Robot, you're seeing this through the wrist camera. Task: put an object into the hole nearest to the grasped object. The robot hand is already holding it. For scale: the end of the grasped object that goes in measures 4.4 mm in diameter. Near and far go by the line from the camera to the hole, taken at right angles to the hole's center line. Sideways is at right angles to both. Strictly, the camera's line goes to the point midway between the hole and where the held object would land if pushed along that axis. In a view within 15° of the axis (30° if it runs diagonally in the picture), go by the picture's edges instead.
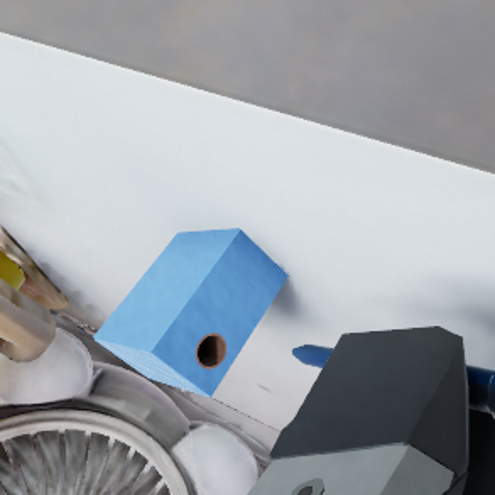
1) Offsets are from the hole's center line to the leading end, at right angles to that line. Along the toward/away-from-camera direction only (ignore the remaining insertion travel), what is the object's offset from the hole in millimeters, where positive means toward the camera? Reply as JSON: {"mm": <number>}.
{"mm": -1.5}

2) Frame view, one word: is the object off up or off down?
up

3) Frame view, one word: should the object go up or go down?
down

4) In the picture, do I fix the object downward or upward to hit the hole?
Fix it downward in the picture.
